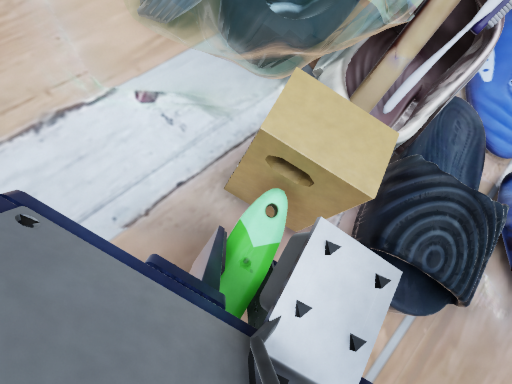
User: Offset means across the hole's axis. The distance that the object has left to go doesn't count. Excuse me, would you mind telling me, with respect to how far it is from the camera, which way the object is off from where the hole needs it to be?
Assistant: Too far from the camera
